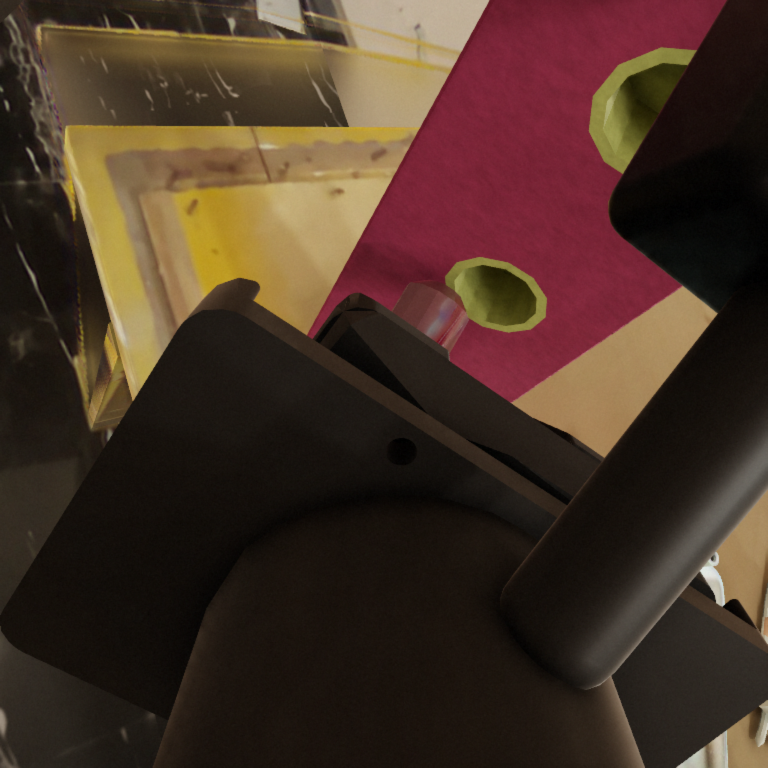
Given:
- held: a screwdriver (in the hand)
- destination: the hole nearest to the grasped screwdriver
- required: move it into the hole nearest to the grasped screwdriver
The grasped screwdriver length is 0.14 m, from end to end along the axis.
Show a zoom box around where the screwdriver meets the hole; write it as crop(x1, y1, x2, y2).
crop(330, 110, 620, 400)
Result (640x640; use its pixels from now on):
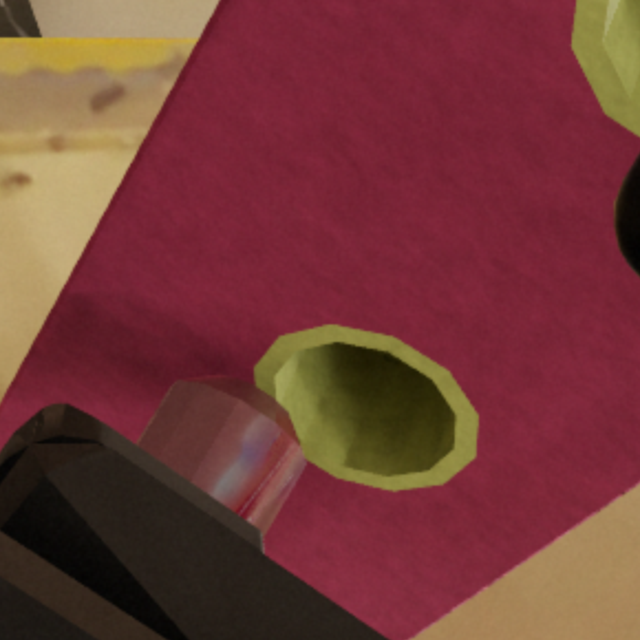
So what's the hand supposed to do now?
Tilt the screwdriver's back end 6° right and 20° closer to the camera, pivoting on its leading end. Shift the screwdriver 14.1 mm right and 1.9 mm farther from the camera. Then push it straight in.
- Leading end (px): (252, 400)
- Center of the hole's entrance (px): (363, 412)
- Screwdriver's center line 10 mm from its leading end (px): (215, 463)
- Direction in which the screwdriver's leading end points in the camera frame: [0.51, -0.85, 0.15]
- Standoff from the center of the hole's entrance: 7.4 mm
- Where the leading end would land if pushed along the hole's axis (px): (272, 361)
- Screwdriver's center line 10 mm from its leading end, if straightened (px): (225, 456)
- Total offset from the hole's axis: 14.3 mm
